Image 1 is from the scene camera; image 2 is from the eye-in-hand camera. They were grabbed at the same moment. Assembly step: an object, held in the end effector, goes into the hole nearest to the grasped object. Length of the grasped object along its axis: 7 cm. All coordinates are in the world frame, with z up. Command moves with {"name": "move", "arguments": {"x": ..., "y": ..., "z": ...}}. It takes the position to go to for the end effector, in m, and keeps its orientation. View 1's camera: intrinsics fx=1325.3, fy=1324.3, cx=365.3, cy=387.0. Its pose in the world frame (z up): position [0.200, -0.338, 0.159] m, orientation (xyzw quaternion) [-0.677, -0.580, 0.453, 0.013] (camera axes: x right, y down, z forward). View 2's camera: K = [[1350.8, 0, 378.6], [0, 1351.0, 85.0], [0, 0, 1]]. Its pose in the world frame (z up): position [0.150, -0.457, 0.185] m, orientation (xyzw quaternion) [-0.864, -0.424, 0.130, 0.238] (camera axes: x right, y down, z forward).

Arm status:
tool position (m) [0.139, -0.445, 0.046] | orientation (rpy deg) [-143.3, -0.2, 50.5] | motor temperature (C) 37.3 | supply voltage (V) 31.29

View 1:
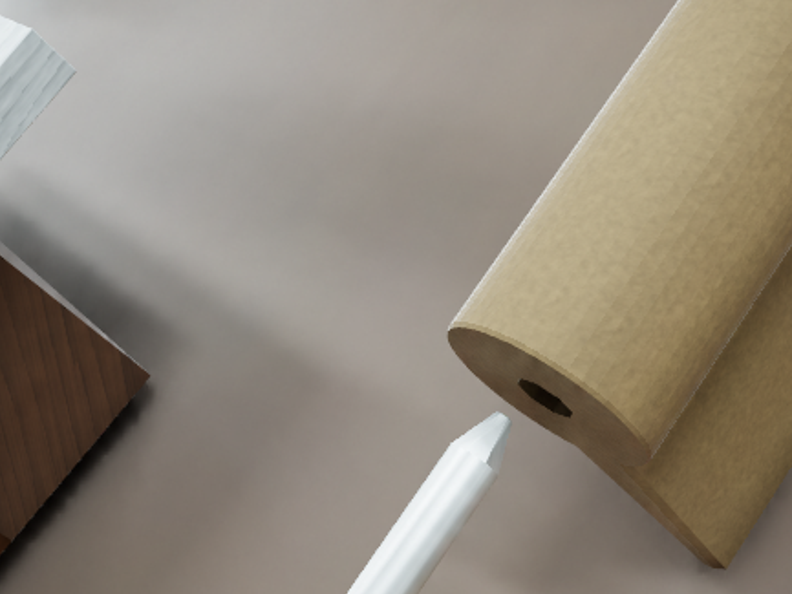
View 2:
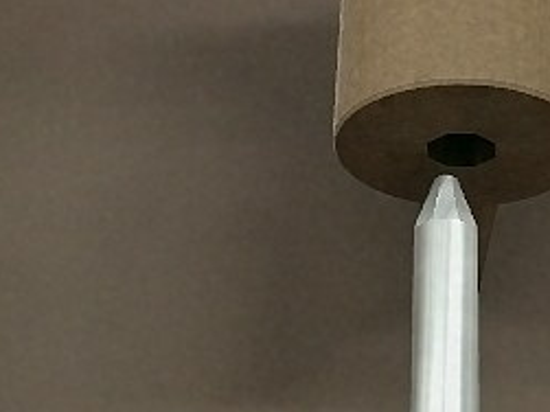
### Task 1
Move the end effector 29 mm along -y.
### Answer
{"name": "move", "arguments": {"x": 0.139, "y": -0.474, "z": 0.046}}
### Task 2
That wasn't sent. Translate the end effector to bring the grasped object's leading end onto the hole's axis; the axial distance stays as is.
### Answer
{"name": "move", "arguments": {"x": 0.140, "y": -0.444, "z": 0.044}}
